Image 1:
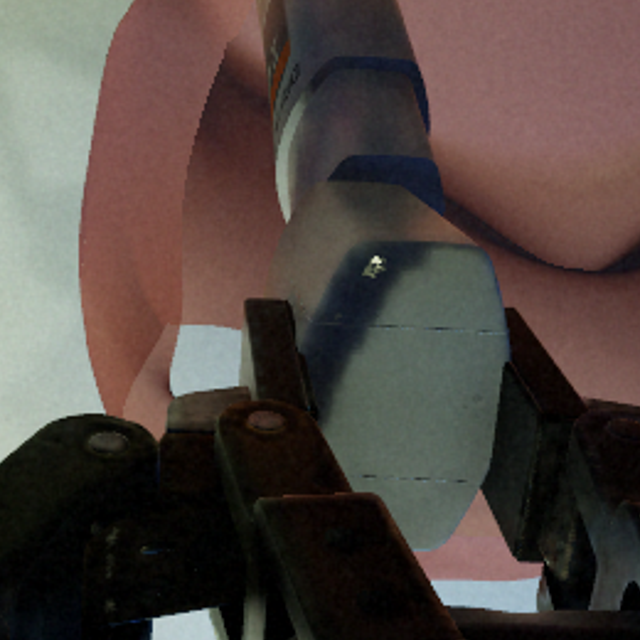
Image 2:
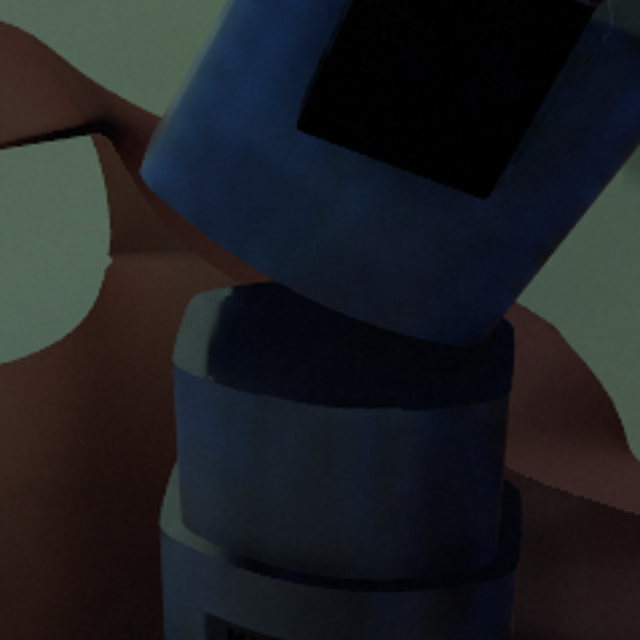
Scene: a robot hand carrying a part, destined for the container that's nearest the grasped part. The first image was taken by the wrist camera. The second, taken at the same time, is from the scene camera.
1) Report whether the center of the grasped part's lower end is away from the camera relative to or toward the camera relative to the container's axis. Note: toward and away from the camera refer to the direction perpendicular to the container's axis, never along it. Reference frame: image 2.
away
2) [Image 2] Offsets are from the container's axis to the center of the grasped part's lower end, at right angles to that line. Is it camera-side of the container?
No.
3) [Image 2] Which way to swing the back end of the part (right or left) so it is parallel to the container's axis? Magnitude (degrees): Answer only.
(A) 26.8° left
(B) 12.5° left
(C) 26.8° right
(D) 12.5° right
A
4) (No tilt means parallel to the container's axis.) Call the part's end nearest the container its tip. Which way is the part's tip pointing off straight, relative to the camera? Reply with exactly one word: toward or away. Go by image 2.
away
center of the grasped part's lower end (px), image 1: (345, 309)
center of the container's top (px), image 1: (368, 245)
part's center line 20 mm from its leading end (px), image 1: (367, 347)
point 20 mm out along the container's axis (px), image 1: (383, 323)
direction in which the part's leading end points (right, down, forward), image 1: [0.00, -0.31, 0.95]
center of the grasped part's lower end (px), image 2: (318, 226)
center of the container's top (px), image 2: (342, 341)
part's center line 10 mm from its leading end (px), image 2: (357, 165)
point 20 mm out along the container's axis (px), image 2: (345, 203)
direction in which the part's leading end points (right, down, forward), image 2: [-0.36, 0.72, 0.59]
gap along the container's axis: 13.2 mm
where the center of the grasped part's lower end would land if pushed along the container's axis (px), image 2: (317, 314)
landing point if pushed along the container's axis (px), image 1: (337, 259)
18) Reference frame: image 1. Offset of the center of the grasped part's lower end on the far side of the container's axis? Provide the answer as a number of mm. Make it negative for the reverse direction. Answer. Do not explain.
2.0
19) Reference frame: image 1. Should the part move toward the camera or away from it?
toward
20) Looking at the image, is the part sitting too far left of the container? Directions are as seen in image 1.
Yes
